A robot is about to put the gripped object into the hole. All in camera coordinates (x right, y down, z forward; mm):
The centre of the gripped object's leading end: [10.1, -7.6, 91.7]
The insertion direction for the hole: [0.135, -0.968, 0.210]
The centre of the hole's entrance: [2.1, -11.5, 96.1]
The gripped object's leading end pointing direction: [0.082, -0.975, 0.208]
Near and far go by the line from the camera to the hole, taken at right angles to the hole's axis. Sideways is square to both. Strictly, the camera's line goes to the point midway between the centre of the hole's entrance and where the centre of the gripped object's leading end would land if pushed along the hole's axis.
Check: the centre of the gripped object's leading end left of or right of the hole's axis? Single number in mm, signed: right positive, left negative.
8.6

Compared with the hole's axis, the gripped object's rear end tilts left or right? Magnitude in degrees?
right, 3 degrees

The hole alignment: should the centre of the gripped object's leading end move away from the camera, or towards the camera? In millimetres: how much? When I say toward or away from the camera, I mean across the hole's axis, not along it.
away, 3.2 mm
